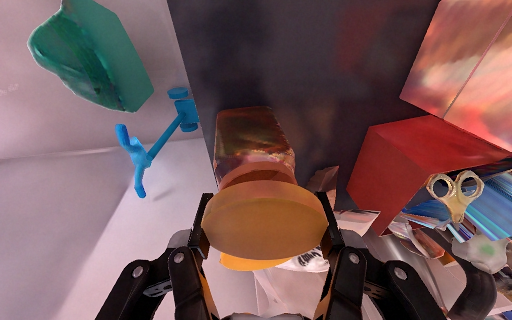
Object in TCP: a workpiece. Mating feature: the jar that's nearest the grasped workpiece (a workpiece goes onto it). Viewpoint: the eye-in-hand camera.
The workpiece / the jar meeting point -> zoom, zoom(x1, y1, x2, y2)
zoom(130, 40, 370, 280)
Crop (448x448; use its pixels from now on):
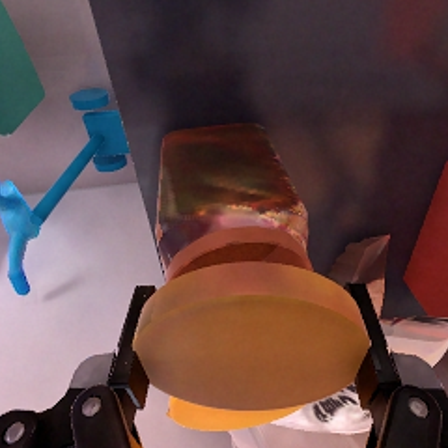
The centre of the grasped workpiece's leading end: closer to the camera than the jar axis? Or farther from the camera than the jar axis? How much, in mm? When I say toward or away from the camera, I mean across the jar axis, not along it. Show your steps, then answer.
Leading end at [249, 336], jar at [241, 294]
Gap along the axis ≈ 35.0 mm
Pushed straight on, it lands at [235, 264]
Its miss has a component of 30.2 px closer to the camera
Scale that way ≈ 1.33 px/mm
Offset = 30.2 / 1.33 = 22.7 mm
=> closer, 22.7 mm
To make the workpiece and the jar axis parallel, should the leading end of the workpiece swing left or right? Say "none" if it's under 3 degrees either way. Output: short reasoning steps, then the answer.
Leading end at [249, 336]
10 mm back along its center line: [250, 363]
If it were straight, that would be at [254, 363]
The difference has a component of 4.4 px left
At about 2.95 px/mm, that's 4.4 / 2.95 = 1.5 mm
Its back end leans asin(1.5 / 10) = 9° that way, so its leading end points right
=> left
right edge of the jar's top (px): [314, 279]
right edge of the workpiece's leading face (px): [361, 329]
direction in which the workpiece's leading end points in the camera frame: [0.01, -0.64, 0.77]
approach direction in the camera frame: [-0.14, -0.65, 0.75]
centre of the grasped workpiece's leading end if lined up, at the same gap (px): [255, 363]
